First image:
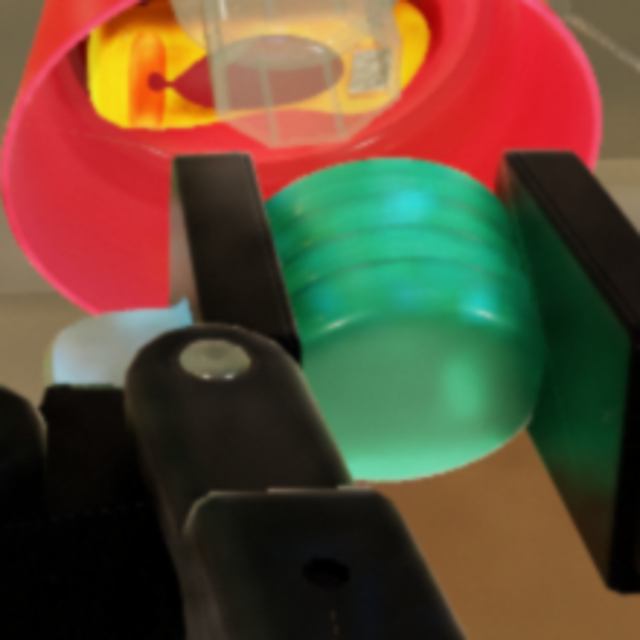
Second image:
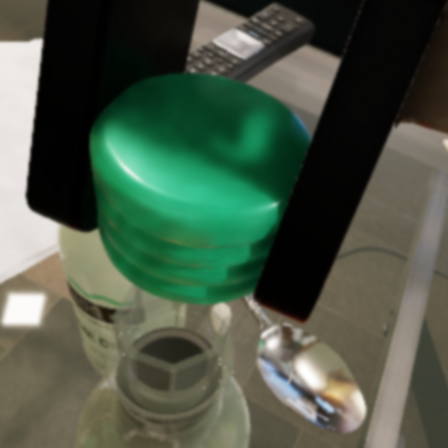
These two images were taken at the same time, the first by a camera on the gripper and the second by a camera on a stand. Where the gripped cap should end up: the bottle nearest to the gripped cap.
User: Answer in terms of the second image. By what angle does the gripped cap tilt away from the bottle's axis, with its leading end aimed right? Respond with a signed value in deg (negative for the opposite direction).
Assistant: 0
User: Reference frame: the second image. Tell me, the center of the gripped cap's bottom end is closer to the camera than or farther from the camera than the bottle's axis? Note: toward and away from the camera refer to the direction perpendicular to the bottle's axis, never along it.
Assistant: Farther
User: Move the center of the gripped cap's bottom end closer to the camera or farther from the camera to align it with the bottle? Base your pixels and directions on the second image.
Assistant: Closer
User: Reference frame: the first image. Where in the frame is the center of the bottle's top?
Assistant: [307, 81]
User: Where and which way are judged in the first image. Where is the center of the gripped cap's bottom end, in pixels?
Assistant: [369, 249]
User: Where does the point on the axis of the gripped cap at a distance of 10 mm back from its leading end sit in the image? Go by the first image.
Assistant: [389, 336]
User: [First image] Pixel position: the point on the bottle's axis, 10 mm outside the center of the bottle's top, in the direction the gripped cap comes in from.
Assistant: [323, 153]
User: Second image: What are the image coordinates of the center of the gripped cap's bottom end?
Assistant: [199, 228]
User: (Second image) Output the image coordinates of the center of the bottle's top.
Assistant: [174, 316]
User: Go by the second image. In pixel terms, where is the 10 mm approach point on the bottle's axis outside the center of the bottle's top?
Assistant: [176, 286]
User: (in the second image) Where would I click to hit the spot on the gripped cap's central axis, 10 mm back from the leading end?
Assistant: [205, 176]
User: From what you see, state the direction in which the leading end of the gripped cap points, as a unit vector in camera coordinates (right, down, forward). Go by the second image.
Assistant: [-0.21, 0.61, 0.76]
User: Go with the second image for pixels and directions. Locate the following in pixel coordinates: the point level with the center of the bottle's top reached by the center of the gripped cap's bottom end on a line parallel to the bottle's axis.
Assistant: [189, 312]
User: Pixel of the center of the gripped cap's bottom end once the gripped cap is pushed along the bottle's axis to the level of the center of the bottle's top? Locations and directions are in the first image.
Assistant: [327, 66]
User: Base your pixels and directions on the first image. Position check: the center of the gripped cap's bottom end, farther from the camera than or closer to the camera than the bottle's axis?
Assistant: Closer
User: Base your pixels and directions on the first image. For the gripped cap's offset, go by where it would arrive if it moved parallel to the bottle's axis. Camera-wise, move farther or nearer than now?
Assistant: Farther
